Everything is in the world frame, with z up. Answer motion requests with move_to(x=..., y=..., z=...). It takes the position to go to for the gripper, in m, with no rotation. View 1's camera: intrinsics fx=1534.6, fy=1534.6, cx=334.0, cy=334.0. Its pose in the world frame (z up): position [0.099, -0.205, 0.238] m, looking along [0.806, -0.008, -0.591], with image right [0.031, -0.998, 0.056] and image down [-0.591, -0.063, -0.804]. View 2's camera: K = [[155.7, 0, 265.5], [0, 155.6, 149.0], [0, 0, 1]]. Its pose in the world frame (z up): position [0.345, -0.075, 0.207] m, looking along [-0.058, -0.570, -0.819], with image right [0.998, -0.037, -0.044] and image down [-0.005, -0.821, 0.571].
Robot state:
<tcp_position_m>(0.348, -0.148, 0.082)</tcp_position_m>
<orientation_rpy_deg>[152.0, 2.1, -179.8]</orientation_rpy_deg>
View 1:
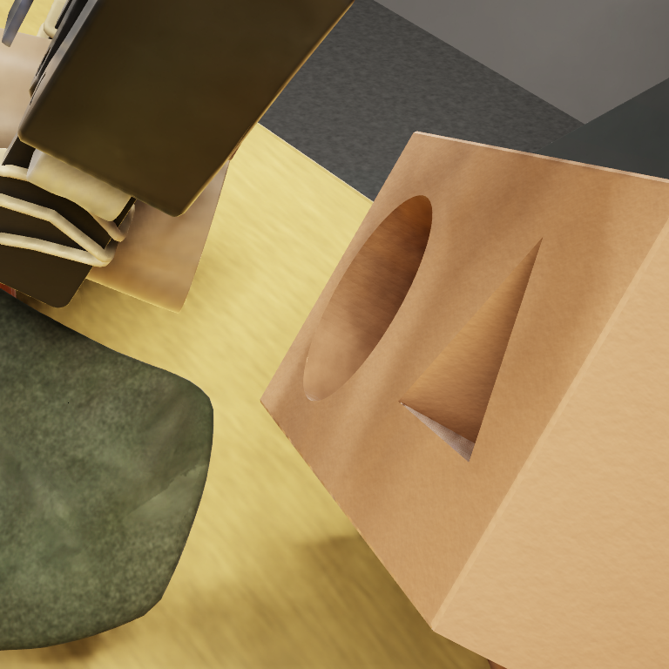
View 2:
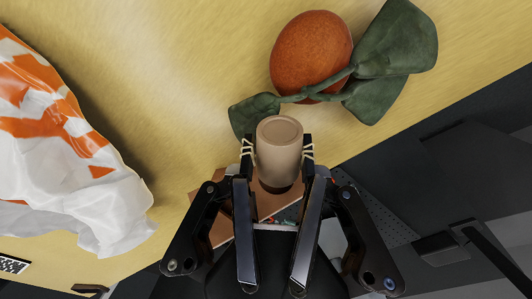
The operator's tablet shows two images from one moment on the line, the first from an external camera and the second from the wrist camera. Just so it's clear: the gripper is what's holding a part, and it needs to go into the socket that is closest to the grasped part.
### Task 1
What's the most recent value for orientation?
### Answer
[152.0, 2.1, -179.8]
